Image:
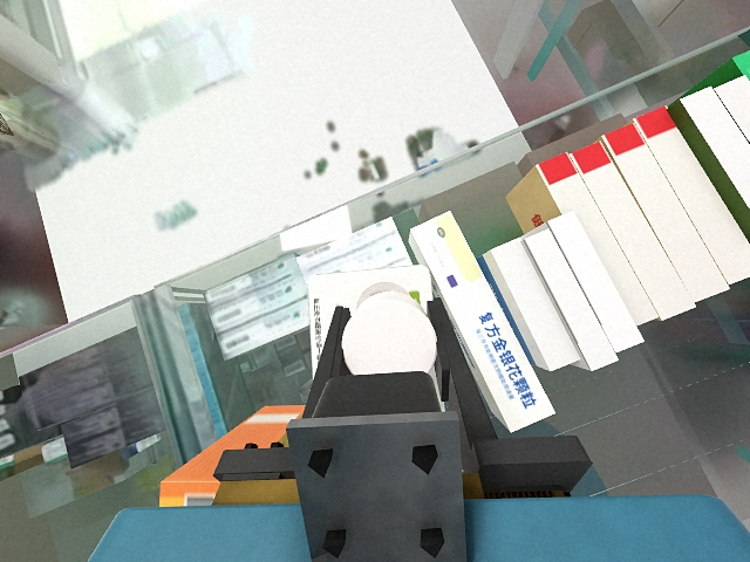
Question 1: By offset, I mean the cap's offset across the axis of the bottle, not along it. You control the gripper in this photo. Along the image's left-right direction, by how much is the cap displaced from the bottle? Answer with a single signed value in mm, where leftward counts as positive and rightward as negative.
-4.8 mm
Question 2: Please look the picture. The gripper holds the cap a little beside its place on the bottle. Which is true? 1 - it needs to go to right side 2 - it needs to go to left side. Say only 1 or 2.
2
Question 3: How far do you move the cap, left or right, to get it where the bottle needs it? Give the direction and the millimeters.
4.8 mm left
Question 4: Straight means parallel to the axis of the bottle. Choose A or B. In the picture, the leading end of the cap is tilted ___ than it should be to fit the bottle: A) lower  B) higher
B
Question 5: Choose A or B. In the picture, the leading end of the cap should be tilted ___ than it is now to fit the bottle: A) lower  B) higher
A
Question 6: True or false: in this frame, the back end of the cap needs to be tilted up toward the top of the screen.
True
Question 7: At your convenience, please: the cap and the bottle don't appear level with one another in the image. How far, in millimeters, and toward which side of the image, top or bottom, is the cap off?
Toward the bottom, 9.8 mm
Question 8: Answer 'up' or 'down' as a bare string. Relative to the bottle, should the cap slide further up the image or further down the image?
up
